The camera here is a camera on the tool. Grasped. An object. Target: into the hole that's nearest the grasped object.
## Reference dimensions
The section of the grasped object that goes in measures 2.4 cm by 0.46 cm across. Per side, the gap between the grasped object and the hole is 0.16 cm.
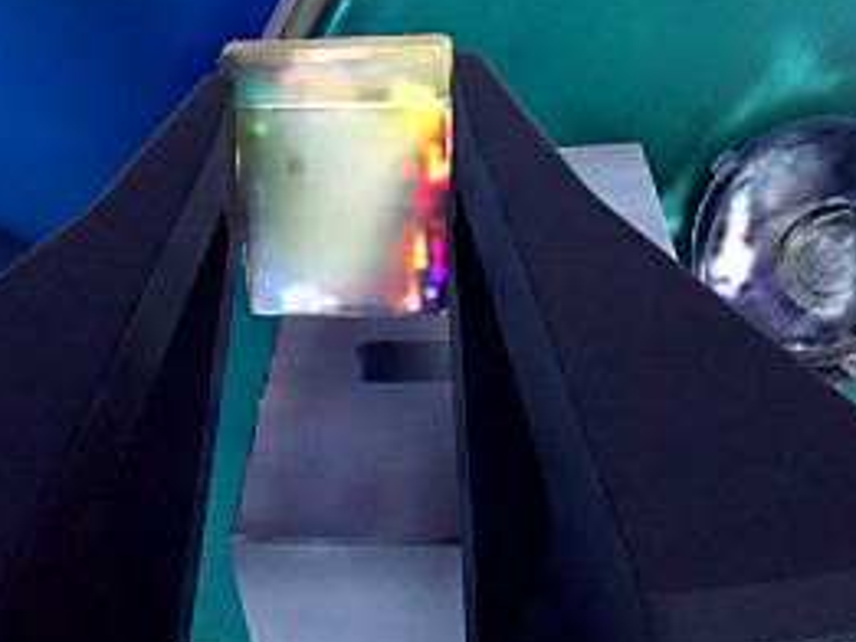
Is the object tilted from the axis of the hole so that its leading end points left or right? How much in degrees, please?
0 deg
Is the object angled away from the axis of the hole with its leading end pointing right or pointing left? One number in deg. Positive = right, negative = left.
0
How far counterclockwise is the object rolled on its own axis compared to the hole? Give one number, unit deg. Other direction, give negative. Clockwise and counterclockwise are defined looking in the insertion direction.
0
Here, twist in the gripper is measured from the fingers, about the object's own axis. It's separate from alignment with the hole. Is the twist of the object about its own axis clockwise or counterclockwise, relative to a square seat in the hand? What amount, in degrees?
4 deg clockwise
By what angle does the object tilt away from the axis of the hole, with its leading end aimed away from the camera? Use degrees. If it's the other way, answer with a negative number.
-3
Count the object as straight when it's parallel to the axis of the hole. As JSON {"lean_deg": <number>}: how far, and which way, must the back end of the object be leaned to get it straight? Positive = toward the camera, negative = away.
{"lean_deg": 3}
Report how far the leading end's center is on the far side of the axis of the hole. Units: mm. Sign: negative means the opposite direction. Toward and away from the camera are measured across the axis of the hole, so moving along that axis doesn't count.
-2.5
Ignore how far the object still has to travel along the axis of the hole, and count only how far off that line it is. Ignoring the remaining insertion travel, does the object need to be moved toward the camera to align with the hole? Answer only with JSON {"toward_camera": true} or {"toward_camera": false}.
{"toward_camera": false}
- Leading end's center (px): (355, 307)
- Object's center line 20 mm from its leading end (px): (343, 157)
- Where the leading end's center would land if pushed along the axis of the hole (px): (361, 379)
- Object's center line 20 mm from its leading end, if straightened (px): (342, 162)
